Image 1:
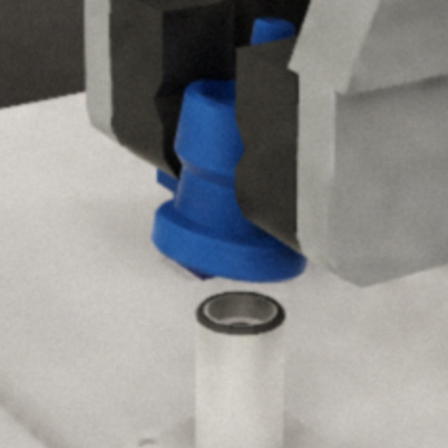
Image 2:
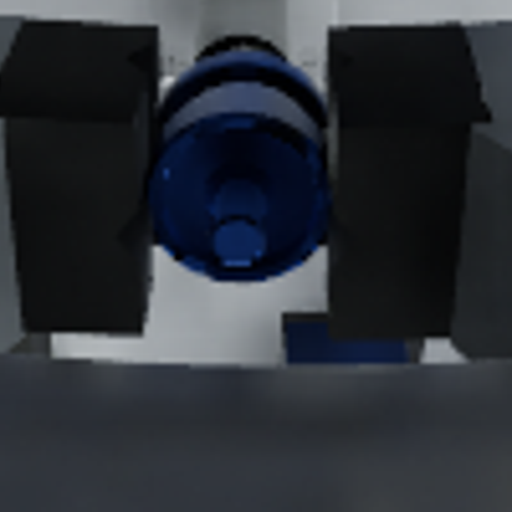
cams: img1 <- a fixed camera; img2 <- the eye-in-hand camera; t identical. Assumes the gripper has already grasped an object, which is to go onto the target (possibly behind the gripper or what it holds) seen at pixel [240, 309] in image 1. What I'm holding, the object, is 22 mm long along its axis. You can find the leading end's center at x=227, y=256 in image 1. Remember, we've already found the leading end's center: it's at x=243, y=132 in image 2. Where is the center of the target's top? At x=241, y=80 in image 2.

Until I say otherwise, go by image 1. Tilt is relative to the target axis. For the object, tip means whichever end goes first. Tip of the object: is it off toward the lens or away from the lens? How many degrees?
Toward the lens, 8°

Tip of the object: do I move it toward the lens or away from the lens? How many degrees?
Away from the lens, 8°

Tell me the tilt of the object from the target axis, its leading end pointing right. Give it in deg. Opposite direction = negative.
-11

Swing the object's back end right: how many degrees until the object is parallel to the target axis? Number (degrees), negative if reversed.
-11

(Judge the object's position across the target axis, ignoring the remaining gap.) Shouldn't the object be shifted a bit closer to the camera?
No

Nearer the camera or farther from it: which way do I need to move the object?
Farther from it.
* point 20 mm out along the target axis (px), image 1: x=242, y=108
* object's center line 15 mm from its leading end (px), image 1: x=259, y=99
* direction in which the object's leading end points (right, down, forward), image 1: [-0.19, 0.96, 0.21]
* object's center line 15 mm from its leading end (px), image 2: x=238, y=200
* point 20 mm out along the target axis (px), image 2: x=237, y=216
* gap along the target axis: 6 mm
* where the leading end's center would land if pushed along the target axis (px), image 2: x=244, y=96
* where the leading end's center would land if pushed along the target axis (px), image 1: x=227, y=314
